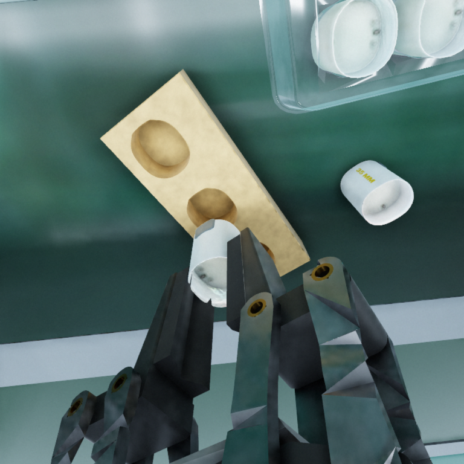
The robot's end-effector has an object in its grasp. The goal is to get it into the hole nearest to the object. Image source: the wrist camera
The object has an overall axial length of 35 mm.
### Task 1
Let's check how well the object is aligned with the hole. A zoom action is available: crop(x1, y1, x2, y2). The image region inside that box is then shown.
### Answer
crop(120, 150, 300, 330)
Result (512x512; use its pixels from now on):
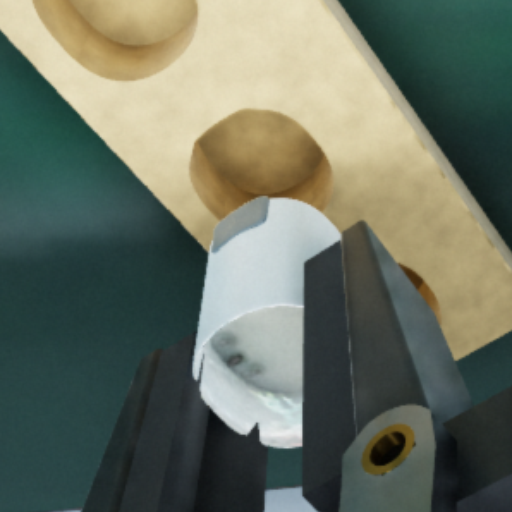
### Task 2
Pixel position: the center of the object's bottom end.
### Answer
(282, 259)
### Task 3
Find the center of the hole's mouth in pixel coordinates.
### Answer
(261, 176)
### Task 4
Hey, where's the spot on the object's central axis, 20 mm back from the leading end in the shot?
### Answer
(283, 321)
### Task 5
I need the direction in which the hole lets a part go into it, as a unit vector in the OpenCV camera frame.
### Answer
[-0.06, -0.52, 0.85]
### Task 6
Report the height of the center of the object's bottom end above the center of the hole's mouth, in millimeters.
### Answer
22.0 mm
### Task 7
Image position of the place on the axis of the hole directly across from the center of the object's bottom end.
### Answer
(262, 230)
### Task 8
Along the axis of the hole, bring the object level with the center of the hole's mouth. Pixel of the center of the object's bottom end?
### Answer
(279, 204)
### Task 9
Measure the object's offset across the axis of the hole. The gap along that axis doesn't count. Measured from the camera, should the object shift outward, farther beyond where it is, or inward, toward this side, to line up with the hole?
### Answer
Inward
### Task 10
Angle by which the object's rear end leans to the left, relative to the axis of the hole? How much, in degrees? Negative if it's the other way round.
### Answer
1
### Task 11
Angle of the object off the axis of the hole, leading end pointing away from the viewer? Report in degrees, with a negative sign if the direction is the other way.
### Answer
1
